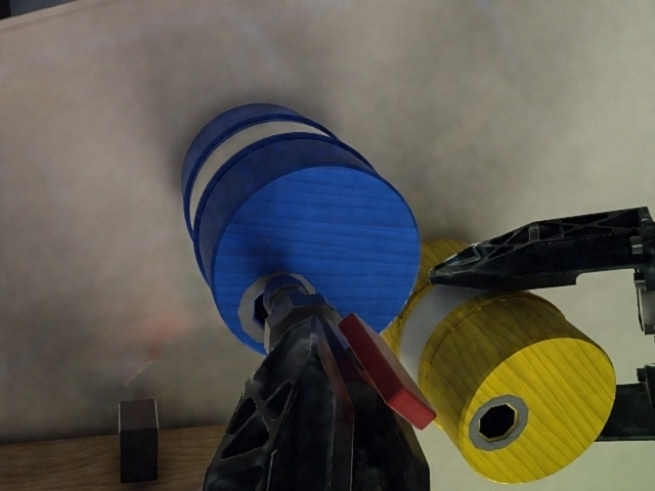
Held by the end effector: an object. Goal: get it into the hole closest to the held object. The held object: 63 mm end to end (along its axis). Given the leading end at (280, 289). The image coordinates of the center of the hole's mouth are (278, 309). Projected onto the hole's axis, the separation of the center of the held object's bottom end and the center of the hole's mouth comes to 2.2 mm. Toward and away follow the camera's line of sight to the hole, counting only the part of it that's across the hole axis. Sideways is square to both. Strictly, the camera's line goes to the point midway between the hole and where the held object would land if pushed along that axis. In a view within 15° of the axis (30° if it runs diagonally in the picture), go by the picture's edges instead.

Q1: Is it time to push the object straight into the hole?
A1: No. Swing the object's rear end 6° closer to the camera, pivoting on its leading end. Move the object 2.9 mm left and 6.3 mm farther from the camera. Then push it straight in.
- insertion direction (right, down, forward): [-0.28, -0.36, 0.89]
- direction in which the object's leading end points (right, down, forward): [-0.33, -0.44, 0.84]
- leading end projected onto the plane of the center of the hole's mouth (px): (279, 286)
